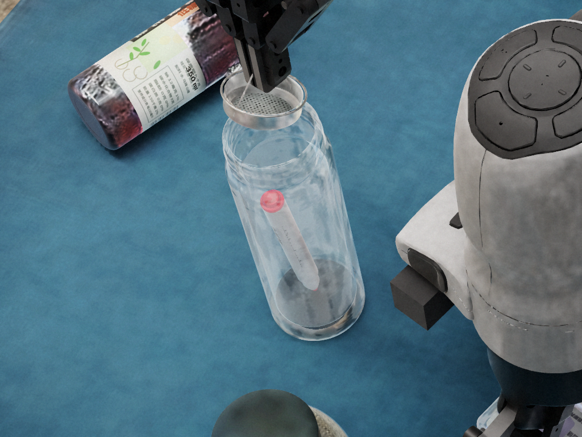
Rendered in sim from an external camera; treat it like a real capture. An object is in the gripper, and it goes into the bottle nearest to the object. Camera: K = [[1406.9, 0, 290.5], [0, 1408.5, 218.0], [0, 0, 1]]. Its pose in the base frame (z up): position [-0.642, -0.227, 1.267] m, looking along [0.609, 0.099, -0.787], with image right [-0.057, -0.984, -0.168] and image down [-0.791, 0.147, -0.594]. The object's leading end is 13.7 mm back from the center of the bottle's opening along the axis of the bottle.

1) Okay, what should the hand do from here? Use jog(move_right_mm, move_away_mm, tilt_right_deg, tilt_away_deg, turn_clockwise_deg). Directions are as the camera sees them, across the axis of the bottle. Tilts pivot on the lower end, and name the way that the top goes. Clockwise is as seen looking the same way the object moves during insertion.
jog(1.7, -4.6, -17, -11, 0)
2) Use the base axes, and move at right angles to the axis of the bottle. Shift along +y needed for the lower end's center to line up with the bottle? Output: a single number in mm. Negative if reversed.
-2.4
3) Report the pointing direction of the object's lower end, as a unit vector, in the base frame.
[-0.23, 0.26, -0.94]
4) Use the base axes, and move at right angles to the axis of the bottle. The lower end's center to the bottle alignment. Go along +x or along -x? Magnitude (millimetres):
4.2 mm -x
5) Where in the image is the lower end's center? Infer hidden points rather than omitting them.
[262, 110]
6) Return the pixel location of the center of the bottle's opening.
[270, 130]
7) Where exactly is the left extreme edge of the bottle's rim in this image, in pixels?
[227, 142]
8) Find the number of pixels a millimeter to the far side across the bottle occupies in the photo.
1.3
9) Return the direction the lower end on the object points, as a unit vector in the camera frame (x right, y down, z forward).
[-0.09, 0.78, 0.62]
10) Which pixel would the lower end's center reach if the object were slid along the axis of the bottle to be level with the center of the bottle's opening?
[266, 125]
